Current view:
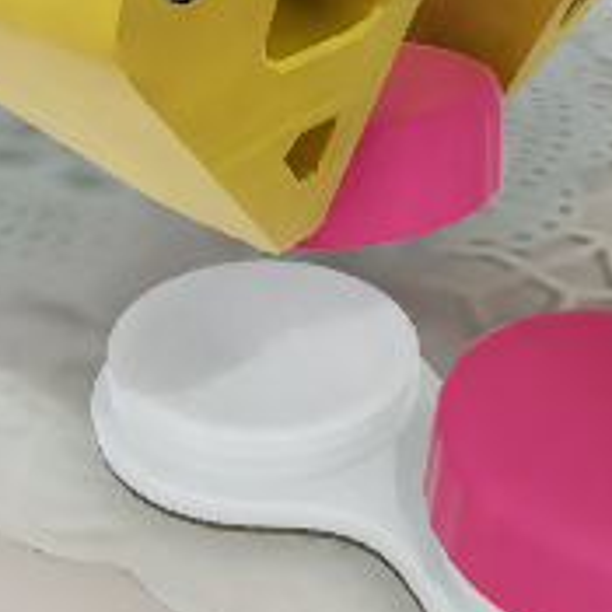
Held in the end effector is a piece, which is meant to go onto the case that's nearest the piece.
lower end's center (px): (343, 179)
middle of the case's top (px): (264, 337)
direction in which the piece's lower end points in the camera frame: [0.07, 0.81, 0.58]
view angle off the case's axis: 55°
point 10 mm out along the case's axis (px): (261, 231)
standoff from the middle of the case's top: 8.6 mm
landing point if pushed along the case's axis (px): (340, 262)

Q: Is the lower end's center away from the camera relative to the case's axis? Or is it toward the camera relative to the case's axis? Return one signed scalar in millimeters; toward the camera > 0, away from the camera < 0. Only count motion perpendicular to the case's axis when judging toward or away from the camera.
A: -12.4

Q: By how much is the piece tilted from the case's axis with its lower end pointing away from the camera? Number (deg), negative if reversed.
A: -4

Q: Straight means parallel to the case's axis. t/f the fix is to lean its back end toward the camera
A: true

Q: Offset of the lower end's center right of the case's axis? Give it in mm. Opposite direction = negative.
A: 6.8

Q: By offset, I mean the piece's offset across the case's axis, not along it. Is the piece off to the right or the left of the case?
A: It's off to the right.

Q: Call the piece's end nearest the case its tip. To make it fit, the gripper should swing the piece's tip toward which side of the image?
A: Left

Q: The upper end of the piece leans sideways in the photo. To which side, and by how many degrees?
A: Left, 6°
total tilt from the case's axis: 7°
